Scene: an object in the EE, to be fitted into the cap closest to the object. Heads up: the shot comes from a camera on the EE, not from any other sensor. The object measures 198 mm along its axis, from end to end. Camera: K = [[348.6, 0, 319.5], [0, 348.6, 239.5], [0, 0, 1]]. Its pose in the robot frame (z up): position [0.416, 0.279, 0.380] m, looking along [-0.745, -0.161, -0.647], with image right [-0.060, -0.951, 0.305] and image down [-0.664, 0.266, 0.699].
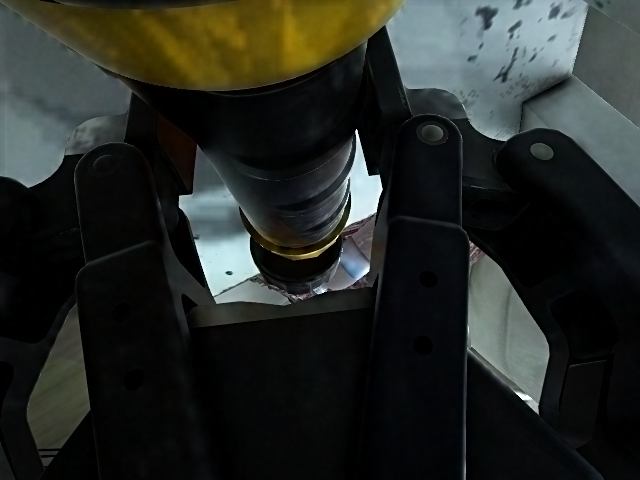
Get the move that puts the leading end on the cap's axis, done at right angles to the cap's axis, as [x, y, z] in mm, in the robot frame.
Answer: [-0.5, 2.9, 2.4]

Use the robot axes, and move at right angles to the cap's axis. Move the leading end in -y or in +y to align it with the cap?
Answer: +y

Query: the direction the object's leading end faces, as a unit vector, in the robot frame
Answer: [-0.88, -0.11, -0.47]

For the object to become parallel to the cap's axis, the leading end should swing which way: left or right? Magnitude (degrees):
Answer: left, 3°

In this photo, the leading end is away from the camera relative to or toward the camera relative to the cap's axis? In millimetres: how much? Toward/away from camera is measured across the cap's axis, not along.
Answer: away, 3.0 mm

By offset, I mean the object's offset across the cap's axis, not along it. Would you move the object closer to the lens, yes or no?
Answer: Yes

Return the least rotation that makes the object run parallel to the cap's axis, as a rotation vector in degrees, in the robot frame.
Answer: [1, 16, -6]

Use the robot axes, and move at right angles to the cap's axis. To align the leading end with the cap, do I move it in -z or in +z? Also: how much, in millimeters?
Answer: +z, 2.4 mm

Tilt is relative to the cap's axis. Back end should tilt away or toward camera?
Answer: away

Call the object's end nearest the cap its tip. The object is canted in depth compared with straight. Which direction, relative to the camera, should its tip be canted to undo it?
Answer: Toward the camera
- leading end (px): (298, 216)
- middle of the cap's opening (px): (296, 239)
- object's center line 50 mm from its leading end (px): (289, 178)
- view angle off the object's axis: 17°
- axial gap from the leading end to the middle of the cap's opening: 17.9 mm
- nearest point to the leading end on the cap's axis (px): (294, 221)
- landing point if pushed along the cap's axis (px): (300, 234)
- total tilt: 17°
